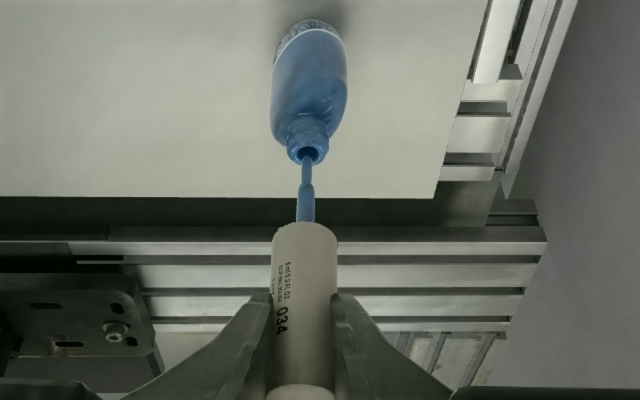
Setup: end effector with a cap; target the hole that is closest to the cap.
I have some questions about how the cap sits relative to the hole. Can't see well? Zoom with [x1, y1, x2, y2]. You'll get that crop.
[220, 90, 350, 220]
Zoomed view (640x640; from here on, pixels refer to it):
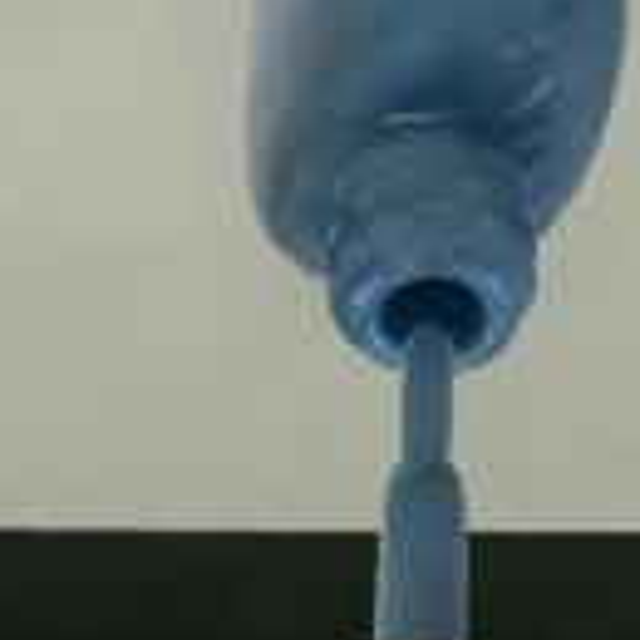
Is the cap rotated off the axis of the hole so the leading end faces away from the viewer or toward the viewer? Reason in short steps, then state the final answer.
If it were straight, the cap would be seen about 44° from end-on
It's seen about 40° from end-on
Its back end leans 44 - 40 = 4° toward the viewer, so its leading end points away from the viewer
Final answer: Away
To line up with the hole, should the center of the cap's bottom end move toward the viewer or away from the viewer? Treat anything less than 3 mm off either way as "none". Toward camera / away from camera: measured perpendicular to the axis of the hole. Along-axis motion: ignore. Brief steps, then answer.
Leading end at (428, 327), hole at (432, 317)
Gap along the axis ≈ 1.0 mm
Pushed straight in, it lands at (428, 315)
Its miss has a component of 2.2 px toward the viewer
Scale that way ≈ 11.94 px/mm
Offset = 2.2 / 11.94 = 0.2 mm
Final answer: none
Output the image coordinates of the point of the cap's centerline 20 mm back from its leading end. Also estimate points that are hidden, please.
(422, 563)
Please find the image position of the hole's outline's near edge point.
(432, 280)
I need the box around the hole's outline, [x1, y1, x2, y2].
[381, 280, 484, 354]
